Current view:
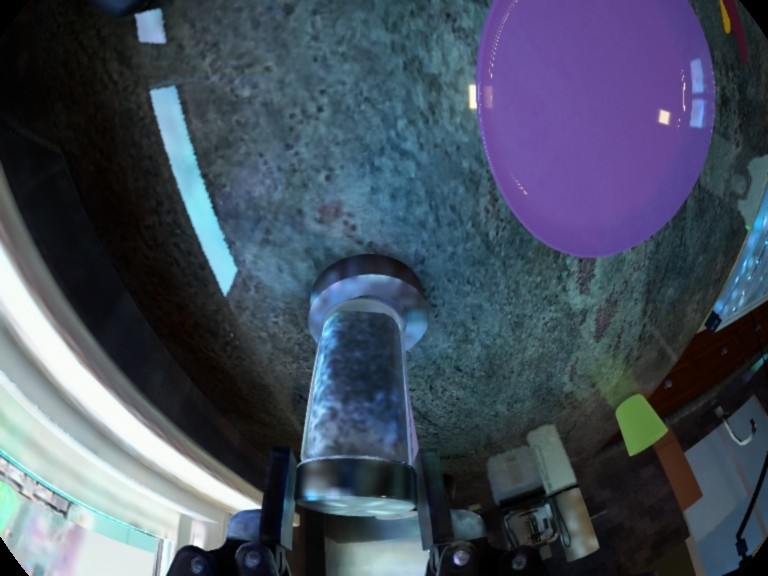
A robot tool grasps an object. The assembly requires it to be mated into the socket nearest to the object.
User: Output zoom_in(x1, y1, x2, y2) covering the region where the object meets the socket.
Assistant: zoom_in(220, 206, 590, 576)
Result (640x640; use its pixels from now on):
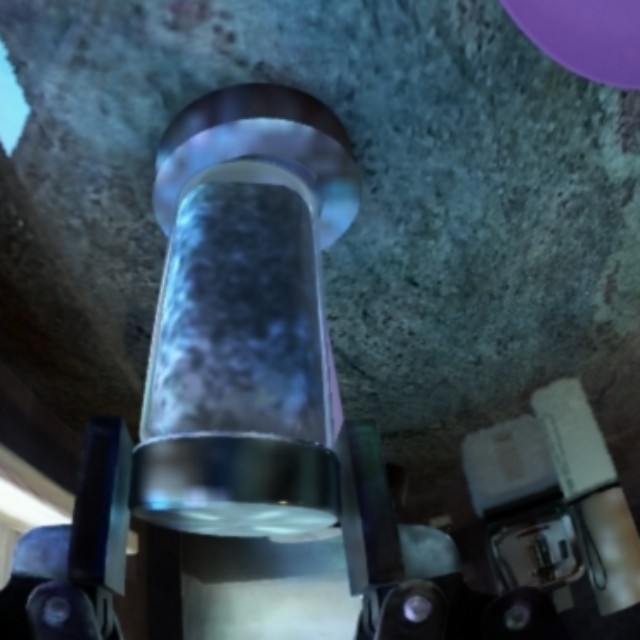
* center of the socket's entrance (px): (258, 205)
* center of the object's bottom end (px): (246, 206)
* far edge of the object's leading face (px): (250, 250)
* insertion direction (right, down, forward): [-0.10, -0.62, 0.78]
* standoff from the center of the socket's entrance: 12.9 mm
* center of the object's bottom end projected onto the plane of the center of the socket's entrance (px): (244, 178)
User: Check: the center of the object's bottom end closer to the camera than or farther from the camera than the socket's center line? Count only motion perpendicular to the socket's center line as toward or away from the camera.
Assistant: closer
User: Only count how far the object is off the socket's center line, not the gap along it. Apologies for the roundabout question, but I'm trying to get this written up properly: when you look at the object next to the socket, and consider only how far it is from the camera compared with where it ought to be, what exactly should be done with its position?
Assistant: Move it farther from the camera
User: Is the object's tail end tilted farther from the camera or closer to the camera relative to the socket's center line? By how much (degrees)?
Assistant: farther, 1°
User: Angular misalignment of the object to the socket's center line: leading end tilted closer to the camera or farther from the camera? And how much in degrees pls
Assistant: closer, 1°
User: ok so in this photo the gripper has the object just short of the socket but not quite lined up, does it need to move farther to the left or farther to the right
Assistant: farther to the right
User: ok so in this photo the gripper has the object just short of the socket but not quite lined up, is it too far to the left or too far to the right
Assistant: too far to the left
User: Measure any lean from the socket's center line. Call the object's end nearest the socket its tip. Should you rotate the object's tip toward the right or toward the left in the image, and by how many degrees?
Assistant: Toward the left, 5°
